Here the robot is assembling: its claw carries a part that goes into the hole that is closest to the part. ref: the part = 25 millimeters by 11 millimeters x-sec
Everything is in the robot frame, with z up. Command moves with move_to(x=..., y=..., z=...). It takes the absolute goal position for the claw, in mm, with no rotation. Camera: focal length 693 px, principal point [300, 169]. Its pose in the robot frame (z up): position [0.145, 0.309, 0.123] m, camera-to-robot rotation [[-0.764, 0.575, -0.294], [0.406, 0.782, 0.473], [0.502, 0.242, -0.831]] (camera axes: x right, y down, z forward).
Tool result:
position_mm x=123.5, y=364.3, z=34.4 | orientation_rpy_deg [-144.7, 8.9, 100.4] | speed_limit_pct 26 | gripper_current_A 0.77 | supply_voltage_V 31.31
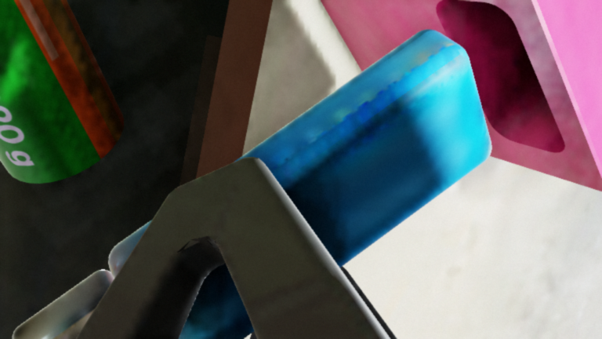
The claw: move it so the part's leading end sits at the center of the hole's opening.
move_to(x=117.9, y=365.6, z=36.1)
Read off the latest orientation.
[-144.7, 8.9, 100.4]
